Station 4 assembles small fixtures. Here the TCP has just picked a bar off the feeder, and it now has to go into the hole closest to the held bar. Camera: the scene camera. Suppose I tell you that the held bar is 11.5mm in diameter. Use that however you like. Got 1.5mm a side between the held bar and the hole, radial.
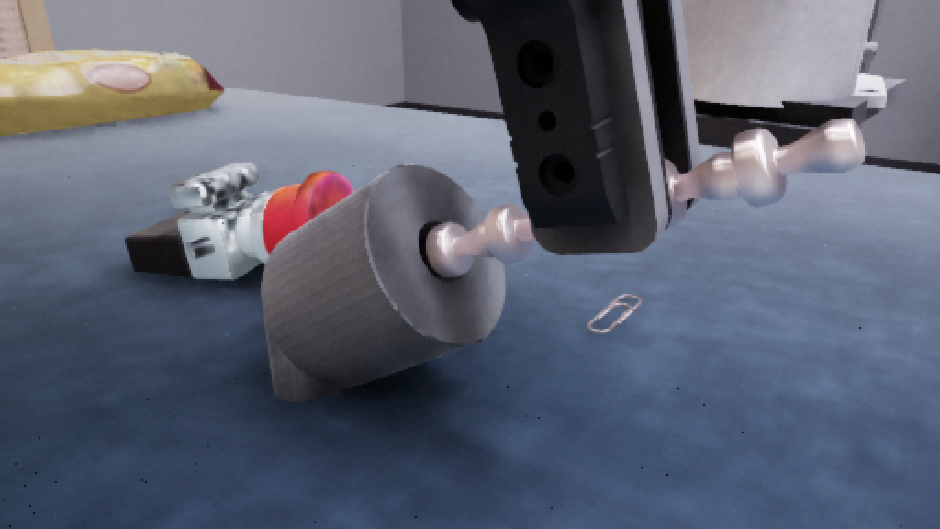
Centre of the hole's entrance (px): x=442, y=251
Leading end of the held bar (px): x=443, y=251
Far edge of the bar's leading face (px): x=458, y=244
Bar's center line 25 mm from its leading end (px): x=538, y=226
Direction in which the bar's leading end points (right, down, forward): [-0.75, 0.18, 0.64]
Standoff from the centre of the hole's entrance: 2.3 mm
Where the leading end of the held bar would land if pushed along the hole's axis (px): x=435, y=255
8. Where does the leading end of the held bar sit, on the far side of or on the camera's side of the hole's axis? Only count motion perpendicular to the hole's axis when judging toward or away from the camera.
Camera's side
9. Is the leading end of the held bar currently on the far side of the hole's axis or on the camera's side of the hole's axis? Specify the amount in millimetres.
2.7 mm to the camera's side
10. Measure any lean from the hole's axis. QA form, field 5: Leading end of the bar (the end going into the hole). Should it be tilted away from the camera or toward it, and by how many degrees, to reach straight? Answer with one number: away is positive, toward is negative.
-3°
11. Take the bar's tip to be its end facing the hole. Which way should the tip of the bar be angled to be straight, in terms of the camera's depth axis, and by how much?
Toward the camera, 3°
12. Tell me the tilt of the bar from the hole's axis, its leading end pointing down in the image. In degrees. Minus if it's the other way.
-9
